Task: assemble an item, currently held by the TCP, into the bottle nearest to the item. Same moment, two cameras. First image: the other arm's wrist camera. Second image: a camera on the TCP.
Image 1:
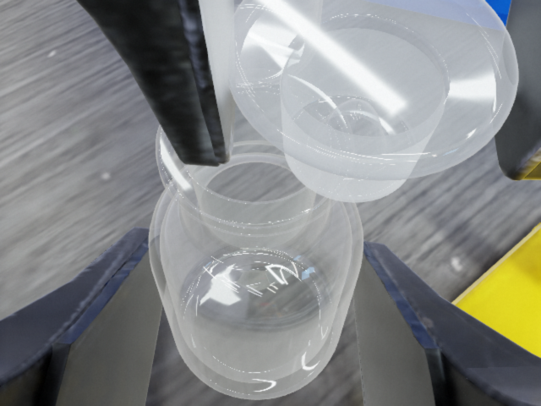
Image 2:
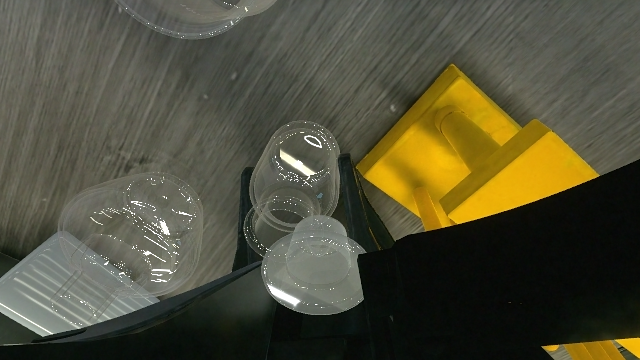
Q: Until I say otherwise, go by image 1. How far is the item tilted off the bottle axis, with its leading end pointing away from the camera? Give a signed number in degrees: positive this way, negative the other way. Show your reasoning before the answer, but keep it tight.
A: Leading end at [349, 145]
20 mm back along its center line: [369, 57]
If it were straight, that would be at [367, 55]
The difference has a component of 1.9 px towards the camera
At about 5.39 px/mm, that's 1.9 / 5.39 = 0.4 mm
Its back end leans asin(0.4 / 20) = 1° that way, so its leading end points away from the camera
So: 1
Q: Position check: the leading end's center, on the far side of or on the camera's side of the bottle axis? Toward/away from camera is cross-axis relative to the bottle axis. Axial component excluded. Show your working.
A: Image 1: leading end at [349, 145], bottle at [255, 139]
Image 2: leading end at [320, 236], bottle at [283, 234]
Let g be the gap along the axis, d the offset away from image 1's camera, and s the offset to the right in image 1
s ≈ 15.4 mm
In image 1 it looks -1.1 mm out along the axis: 0.61 g + 0.79 d - 0.1 s = -1.1
In image 2 it looks -2.7 mm out along the axis: 0.65 g - 0.7 d - 0.29 s = -2.7
Solving: g = 1.8 mm, d = -0.8 mm
So: Camera's side
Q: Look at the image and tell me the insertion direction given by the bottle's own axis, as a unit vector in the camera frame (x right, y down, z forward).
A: [-0.01, 0.53, 0.85]
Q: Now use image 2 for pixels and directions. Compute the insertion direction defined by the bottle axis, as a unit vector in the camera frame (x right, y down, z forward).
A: [0.07, -0.49, 0.87]
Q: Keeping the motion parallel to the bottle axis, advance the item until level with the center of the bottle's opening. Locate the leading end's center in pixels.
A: [320, 233]
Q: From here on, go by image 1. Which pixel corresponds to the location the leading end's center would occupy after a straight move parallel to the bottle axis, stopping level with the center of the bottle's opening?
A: [348, 152]
